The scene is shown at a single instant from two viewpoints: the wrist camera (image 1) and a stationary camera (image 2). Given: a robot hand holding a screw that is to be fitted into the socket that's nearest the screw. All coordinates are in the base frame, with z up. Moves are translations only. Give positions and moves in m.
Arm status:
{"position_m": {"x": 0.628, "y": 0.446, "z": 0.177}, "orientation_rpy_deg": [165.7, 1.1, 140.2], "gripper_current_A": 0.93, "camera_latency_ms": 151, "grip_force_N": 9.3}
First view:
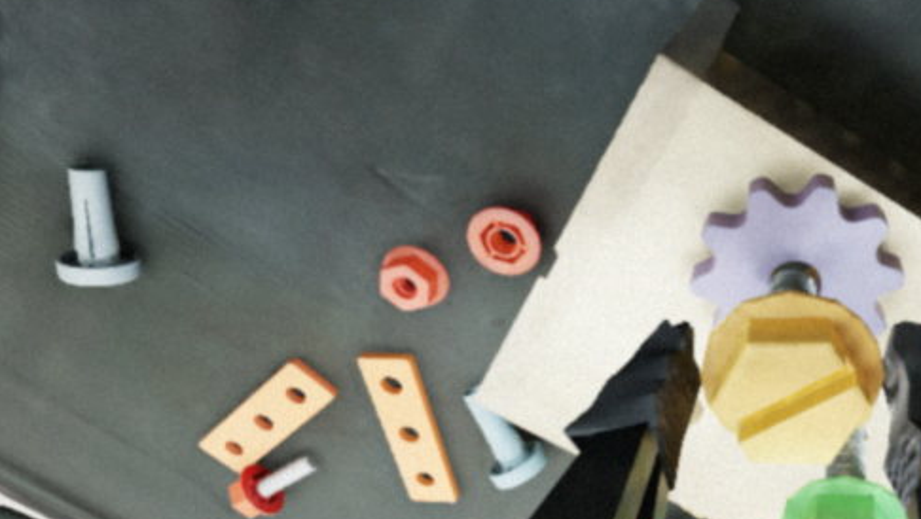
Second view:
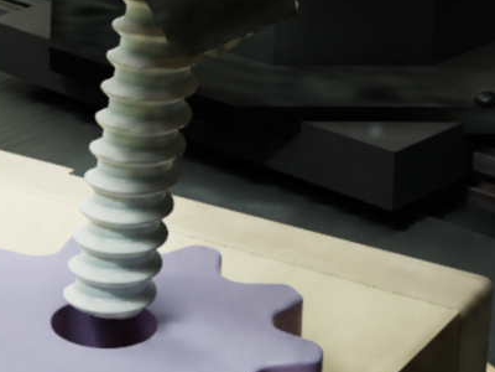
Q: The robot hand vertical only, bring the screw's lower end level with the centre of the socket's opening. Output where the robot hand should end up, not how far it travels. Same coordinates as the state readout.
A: {"x": 0.628, "y": 0.446, "z": 0.175}

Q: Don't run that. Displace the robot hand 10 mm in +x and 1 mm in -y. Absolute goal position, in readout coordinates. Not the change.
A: {"x": 0.638, "y": 0.445, "z": 0.177}
